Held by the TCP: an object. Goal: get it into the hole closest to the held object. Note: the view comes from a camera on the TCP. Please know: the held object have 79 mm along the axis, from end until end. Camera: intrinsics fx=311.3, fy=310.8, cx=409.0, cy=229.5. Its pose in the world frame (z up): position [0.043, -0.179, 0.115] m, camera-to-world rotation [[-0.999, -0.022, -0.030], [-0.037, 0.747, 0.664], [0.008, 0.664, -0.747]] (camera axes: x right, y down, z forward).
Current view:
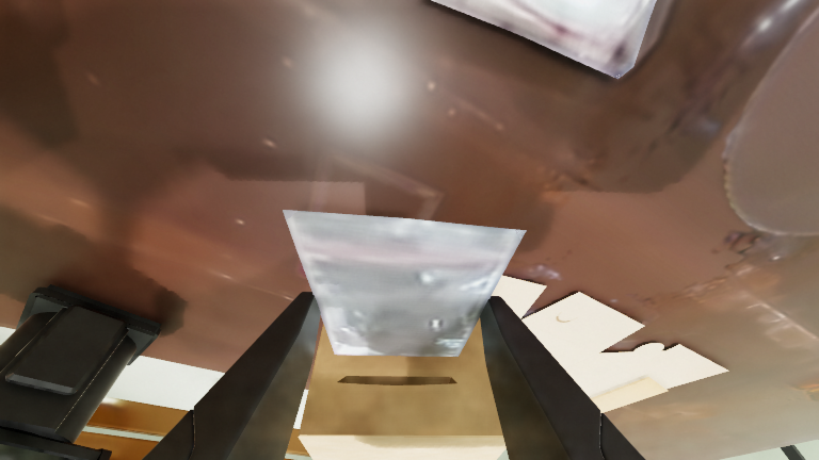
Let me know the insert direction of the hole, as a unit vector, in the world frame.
[0.00, 1.00, 0.00]

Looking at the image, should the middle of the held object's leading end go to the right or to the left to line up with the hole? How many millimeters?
1 mm right

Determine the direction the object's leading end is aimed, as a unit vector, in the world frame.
[0.00, 0.99, -0.13]

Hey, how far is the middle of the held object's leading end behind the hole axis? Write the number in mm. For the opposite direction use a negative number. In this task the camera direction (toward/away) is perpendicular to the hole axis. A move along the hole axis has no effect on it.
3

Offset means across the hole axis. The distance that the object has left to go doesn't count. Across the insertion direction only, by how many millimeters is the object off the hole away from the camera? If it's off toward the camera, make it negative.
+3 mm

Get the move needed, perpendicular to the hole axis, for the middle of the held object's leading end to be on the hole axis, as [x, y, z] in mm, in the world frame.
[-0.5, 0.0, 2.8]

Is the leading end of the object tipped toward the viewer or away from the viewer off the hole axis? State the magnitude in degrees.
7 degrees away

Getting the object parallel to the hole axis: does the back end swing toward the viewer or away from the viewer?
Away
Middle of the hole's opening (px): (397, 380)
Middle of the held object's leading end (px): (397, 355)
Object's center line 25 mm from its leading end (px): (397, 327)
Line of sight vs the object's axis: 19 degrees
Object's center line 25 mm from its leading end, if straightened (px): (397, 319)
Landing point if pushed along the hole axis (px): (396, 373)
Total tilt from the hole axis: 7 degrees
